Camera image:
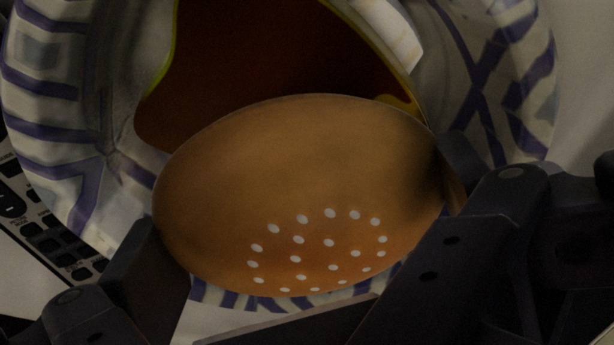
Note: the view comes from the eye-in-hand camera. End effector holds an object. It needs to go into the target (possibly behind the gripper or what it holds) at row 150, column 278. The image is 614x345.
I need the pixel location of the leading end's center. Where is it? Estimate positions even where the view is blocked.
[299, 186]
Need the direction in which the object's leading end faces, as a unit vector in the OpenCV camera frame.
[-0.16, -0.76, 0.63]
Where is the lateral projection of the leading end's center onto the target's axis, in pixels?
[276, 192]
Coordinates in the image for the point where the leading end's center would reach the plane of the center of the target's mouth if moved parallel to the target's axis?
[300, 144]
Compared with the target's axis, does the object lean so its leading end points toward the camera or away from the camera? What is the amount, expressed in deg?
9° toward
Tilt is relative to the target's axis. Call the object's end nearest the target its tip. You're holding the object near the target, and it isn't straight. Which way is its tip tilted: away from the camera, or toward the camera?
toward
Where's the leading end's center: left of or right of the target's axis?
Right
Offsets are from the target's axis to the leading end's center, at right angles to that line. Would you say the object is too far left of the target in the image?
No
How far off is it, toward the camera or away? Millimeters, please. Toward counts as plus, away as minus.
+2 mm
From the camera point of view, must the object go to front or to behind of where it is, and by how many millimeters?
To behind, 2 mm
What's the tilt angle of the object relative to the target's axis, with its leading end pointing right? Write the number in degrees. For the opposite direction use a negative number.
-9
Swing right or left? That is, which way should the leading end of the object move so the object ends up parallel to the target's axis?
Right
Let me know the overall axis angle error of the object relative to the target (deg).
13
